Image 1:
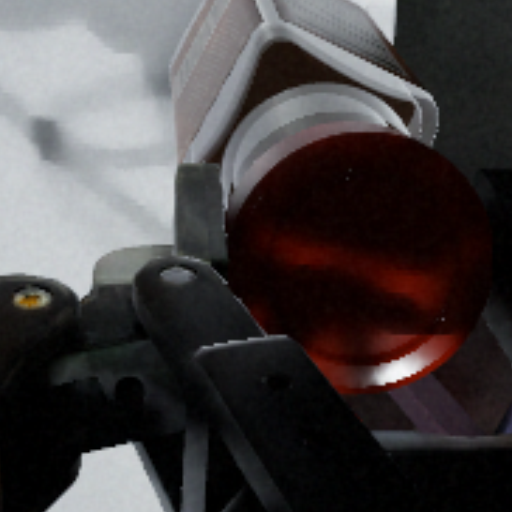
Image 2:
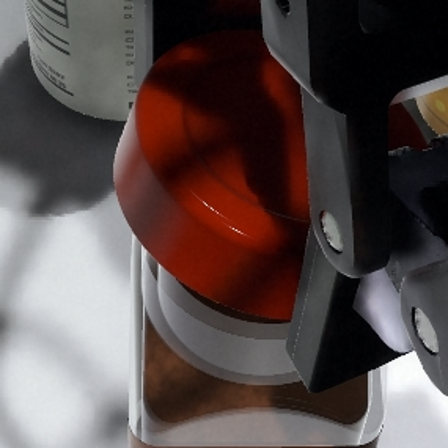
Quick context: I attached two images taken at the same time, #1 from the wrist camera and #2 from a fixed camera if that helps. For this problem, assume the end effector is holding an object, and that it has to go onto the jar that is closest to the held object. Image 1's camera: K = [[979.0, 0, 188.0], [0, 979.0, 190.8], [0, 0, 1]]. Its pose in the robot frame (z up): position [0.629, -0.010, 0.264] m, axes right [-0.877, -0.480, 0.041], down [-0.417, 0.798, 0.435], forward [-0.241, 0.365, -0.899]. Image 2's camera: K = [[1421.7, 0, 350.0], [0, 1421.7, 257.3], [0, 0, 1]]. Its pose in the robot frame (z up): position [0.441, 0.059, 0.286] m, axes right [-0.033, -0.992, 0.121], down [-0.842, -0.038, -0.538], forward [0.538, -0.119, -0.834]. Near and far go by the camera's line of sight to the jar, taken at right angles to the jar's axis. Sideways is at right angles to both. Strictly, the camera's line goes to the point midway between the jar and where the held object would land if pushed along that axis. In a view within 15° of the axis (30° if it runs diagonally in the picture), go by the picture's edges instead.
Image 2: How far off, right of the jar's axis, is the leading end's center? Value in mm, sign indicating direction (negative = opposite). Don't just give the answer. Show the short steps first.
Leading end at (263, 198), jar at (267, 230)
Gap along the axis ≈ 10.7 mm
Pushed straight on, it lands at (258, 239)
Its miss has a component of 8.0 px left
Scale that way ≈ 6.59 px/mm
Offset = 8.0 / 6.59 = 1.2 mm
Answer: -1.2
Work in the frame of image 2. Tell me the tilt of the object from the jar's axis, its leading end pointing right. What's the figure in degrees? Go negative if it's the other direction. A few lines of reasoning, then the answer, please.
Leading end at (263, 198)
10 mm back along its center line: (284, 152)
If it were straight, that would be at (268, 157)
The difference has a component of 15.9 px right
At about 7.15 px/mm, that's 15.9 / 7.15 = 2.2 mm
Its rear end leans asin(2.2 / 10) = 13° that way, so its leading end points left
Answer: -13
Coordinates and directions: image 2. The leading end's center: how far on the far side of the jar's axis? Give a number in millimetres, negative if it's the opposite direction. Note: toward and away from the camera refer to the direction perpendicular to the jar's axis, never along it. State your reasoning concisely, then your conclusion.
Image 2: leading end at (263, 198), jar at (267, 230)
Image 1: leading end at (345, 247), jar at (330, 209)
Let g be the gap along the axis, d the offset away from image 2's camera, and s the offset to the right in image 2
s ≈ -1.2 mm
In image 2 it looks 4.5 mm out along the axis: 0.56 g + 0.83 d = 4.5
In image 1 it looks 7.1 mm out along the axis: 0.48 g - 0.73 d - 0.48 s = 7.1
Solving: g = 10.8 mm, d = -1.9 mm
Answer: -1.9
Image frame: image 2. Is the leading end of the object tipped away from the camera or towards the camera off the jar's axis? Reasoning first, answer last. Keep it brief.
Leading end at (263, 198)
10 mm back along its center line: (284, 152)
If it were straight, that would be at (268, 157)
The difference has a component of 8.5 px away from the camera
At about 5.71 px/mm, that's 8.5 / 5.71 = 1.5 mm
Its rear end leans asin(1.5 / 10) = 9° that way, so its leading end points towards the camera
Answer: Towards
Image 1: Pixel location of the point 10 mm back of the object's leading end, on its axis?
(357, 262)
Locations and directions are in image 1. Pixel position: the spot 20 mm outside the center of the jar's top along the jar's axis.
(351, 264)
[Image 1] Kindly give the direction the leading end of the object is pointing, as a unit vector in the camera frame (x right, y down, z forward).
[-0.04, -0.18, 0.98]
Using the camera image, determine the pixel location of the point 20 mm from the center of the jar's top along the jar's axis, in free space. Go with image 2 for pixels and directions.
(277, 151)
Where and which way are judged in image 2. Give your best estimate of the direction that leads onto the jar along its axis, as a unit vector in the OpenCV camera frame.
[-0.12, 0.54, 0.83]
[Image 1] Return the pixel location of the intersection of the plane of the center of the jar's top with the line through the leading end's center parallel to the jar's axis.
(334, 219)
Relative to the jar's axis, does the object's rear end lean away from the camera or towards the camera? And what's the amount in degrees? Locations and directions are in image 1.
14° towards
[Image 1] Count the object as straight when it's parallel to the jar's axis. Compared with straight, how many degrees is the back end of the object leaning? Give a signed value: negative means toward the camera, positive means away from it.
-14°
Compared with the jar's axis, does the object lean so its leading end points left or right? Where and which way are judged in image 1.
Left
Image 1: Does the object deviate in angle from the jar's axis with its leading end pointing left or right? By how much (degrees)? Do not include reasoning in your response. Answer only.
6° left
